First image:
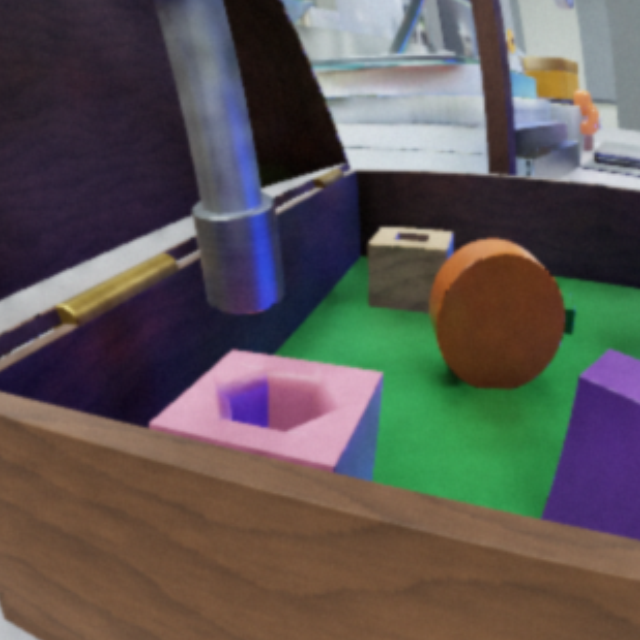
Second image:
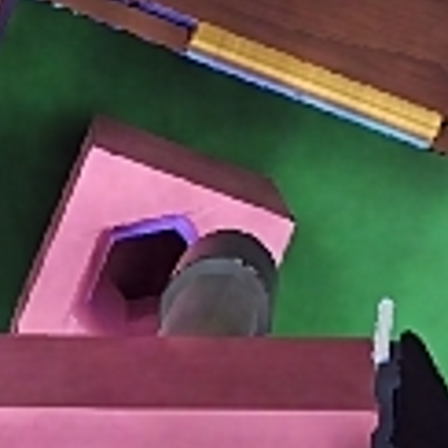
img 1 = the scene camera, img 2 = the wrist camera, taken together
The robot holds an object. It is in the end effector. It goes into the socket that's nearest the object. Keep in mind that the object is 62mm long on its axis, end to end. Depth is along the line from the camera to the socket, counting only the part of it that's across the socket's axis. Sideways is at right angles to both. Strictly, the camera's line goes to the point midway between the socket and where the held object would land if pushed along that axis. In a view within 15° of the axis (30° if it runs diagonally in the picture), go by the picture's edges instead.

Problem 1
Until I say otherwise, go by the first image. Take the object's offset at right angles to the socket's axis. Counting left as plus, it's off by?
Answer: 3.6 mm

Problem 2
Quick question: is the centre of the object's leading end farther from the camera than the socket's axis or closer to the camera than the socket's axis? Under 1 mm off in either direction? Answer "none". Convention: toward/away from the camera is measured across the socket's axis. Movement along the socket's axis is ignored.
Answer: farther

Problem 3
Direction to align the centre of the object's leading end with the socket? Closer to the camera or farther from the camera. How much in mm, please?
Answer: closer, 7.9 mm

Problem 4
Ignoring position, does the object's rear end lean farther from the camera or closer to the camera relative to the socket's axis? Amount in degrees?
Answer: closer, 9°

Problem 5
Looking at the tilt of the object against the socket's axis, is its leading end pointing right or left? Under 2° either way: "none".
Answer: right

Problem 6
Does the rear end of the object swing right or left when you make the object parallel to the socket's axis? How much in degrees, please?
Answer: right, 3°
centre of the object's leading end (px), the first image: [246, 295]
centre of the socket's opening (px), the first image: [275, 396]
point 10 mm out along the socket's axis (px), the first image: [273, 328]
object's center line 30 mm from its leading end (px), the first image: [209, 85]
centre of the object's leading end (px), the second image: [227, 283]
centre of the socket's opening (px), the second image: [151, 293]
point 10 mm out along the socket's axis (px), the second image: [153, 318]
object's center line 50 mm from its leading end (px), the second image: [170, 439]
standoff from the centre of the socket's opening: 12.1 mm
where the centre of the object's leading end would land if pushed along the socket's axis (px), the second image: [219, 255]
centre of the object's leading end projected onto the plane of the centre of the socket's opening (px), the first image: [250, 372]

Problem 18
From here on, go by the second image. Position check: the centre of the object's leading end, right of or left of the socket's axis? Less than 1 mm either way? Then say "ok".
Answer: right
